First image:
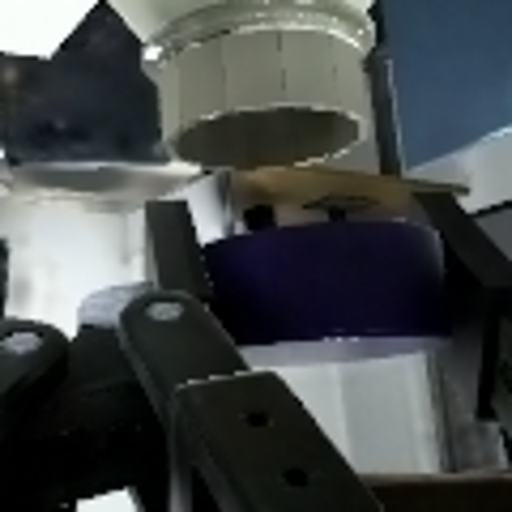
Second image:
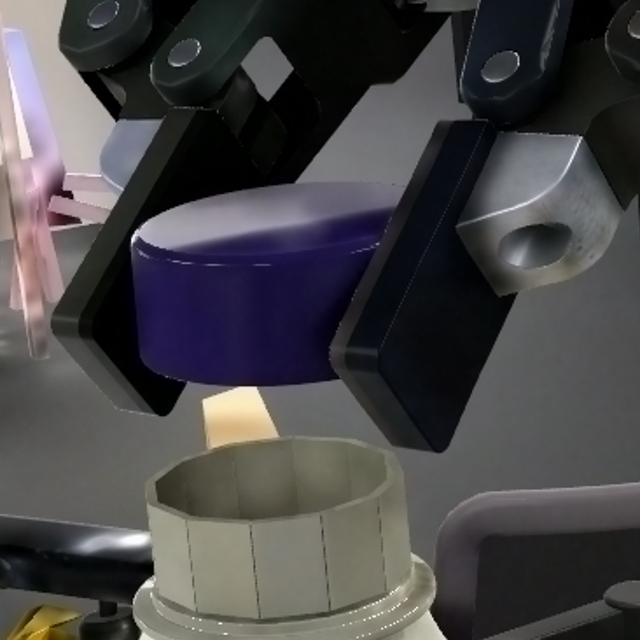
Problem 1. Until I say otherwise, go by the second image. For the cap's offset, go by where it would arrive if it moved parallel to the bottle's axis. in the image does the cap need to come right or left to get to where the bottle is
left
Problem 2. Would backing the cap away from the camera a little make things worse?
No
